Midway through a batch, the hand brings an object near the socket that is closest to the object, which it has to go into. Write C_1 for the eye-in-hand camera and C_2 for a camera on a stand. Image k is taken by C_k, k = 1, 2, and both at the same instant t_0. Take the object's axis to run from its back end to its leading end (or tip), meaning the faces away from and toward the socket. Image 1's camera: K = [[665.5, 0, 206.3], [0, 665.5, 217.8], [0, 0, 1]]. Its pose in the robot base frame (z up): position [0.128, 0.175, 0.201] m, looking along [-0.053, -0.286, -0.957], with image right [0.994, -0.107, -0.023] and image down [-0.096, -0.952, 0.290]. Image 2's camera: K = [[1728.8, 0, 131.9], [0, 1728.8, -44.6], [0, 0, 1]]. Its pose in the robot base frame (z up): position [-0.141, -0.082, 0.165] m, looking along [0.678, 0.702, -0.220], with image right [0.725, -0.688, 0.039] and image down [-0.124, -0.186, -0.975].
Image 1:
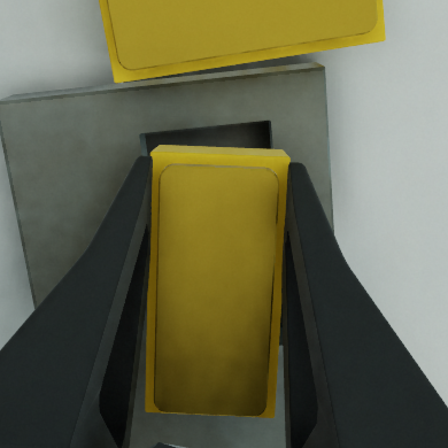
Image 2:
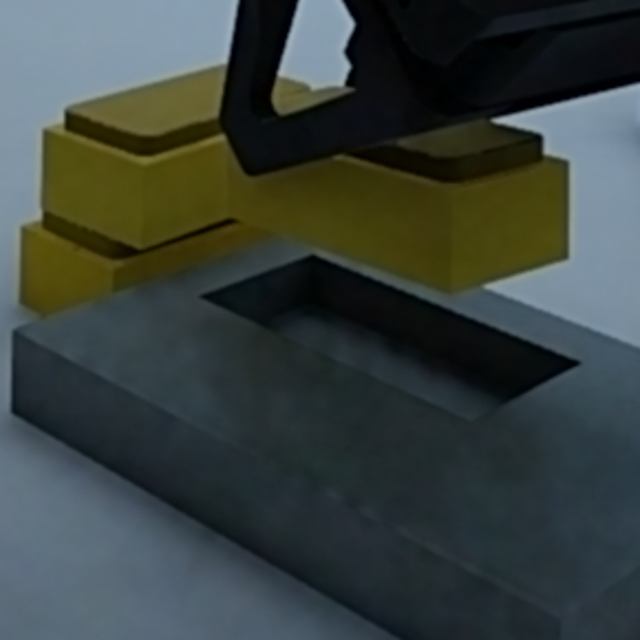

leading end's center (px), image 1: (215, 268)
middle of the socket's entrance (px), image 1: (217, 243)
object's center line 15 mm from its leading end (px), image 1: (215, 284)
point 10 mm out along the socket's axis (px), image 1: (217, 255)
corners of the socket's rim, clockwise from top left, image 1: (139, 133), (270, 120), (288, 344), (169, 354)
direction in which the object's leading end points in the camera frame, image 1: [0.03, -0.19, 0.98]
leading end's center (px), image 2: (389, 237)
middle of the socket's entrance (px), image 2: (383, 328)
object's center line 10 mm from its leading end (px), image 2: (389, 187)
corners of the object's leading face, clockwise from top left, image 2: (226, 216), (340, 188), (570, 259), (450, 296)
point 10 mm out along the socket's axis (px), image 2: (387, 281)
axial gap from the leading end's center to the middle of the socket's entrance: 19.5 mm
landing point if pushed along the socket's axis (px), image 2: (382, 328)
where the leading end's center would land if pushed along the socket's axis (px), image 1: (216, 244)
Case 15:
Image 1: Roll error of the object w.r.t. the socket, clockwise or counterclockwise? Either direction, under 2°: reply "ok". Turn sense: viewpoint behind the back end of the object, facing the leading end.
clockwise
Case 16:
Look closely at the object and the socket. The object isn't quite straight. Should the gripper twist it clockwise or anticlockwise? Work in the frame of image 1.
anticlockwise
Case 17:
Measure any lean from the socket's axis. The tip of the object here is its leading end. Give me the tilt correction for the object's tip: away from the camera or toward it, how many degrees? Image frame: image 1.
Toward the camera, 6°
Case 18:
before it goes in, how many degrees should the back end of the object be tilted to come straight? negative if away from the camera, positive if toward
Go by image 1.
-6°
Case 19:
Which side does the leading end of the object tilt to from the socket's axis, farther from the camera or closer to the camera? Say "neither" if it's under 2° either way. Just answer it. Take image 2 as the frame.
closer
